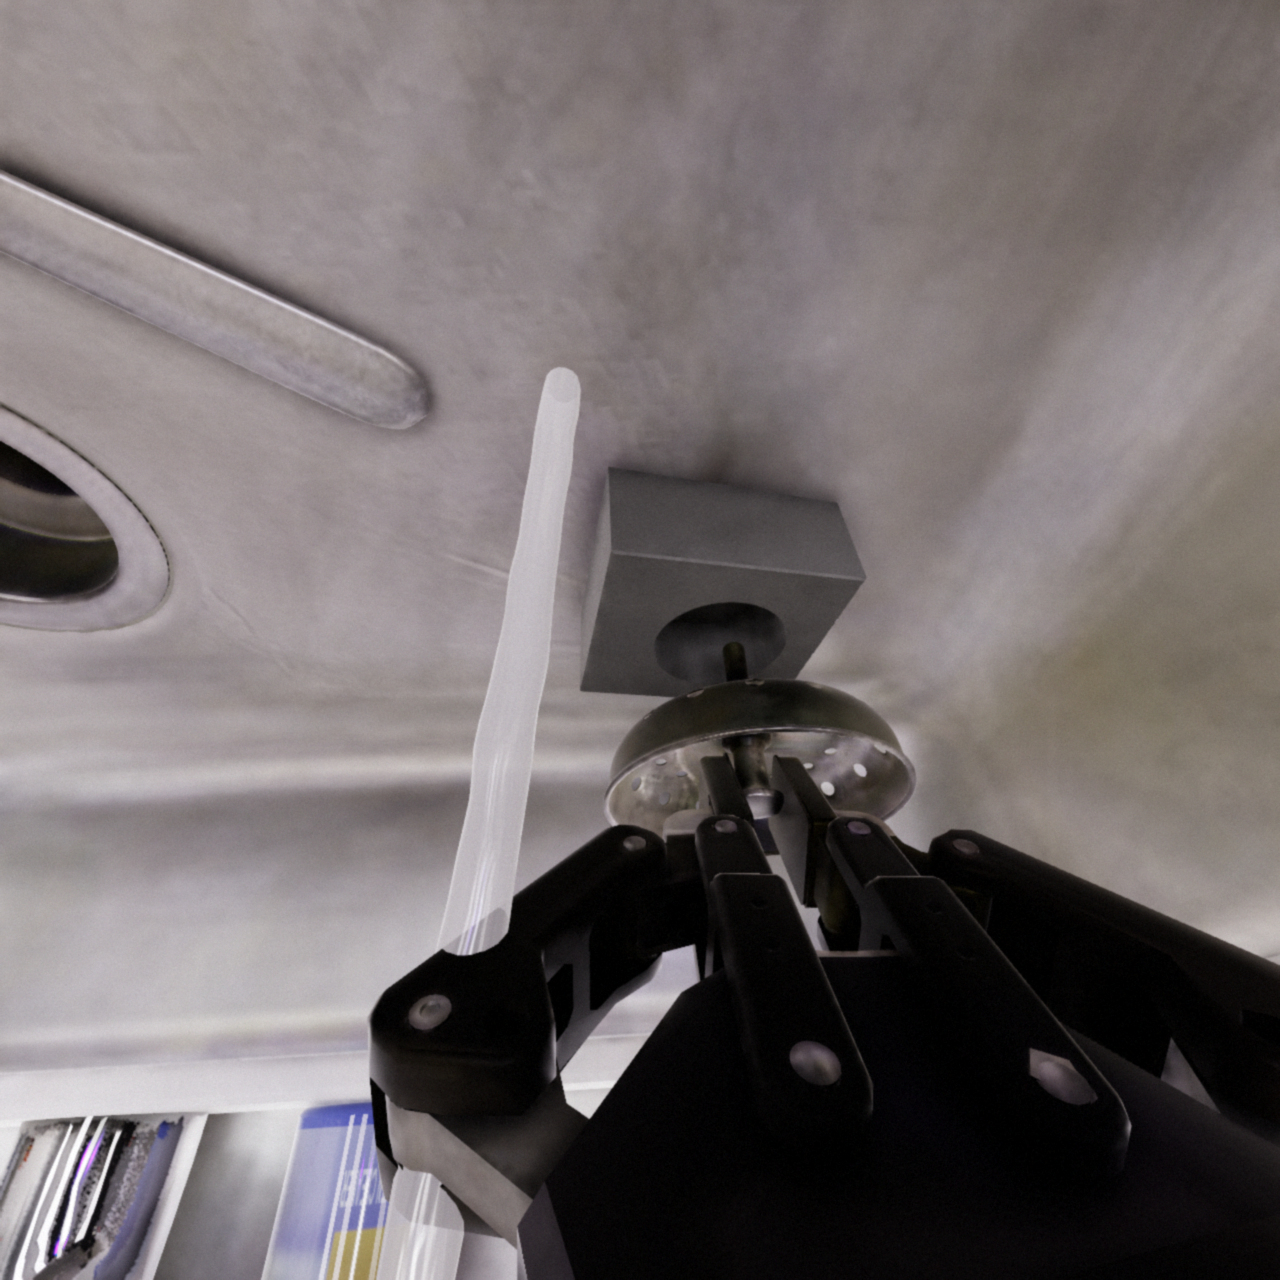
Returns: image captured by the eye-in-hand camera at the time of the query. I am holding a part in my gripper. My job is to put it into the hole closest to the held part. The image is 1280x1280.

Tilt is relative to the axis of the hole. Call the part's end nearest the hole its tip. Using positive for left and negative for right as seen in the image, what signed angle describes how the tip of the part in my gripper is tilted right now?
-2°
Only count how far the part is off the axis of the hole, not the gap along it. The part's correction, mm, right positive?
-4.0 mm
